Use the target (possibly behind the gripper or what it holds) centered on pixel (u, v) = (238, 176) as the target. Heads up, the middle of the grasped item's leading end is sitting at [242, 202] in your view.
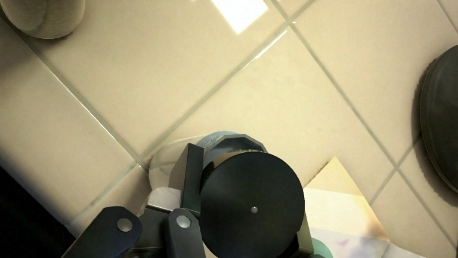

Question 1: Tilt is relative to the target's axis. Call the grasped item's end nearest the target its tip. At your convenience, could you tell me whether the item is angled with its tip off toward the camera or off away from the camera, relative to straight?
Away

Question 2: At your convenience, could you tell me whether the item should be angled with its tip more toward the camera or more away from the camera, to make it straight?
Toward

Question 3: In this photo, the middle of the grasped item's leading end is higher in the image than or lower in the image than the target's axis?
Lower

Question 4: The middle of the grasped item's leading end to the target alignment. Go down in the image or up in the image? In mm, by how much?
Up, 11 mm

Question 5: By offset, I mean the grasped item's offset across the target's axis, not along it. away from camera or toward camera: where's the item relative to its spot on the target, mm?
toward camera, 2 mm

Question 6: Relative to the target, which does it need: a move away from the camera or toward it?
away

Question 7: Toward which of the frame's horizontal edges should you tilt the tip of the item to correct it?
Toward the bottom edge

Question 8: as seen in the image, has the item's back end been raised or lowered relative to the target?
it's been lowered.
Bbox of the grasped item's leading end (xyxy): [190, 148, 291, 256]
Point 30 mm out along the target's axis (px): [273, 178]
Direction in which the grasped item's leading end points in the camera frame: [-0.31, -0.05, 0.95]
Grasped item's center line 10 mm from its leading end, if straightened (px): [254, 204]
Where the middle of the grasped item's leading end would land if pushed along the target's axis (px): [231, 200]
